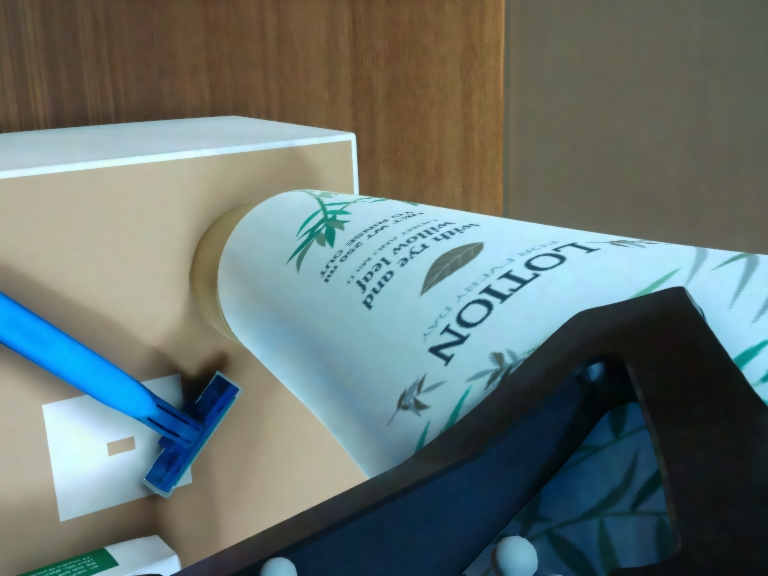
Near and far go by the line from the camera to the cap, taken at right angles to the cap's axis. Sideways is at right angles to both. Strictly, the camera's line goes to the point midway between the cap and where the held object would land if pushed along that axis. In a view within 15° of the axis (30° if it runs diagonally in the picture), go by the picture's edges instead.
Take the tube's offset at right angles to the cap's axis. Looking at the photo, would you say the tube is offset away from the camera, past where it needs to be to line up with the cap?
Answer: No

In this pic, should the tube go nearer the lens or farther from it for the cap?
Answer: Farther

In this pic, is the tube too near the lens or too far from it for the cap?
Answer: Too near

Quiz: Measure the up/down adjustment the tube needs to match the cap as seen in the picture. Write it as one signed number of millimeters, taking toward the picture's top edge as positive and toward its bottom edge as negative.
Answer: -3 mm

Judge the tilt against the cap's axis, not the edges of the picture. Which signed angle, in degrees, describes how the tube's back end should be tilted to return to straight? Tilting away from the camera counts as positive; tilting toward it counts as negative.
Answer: +9°
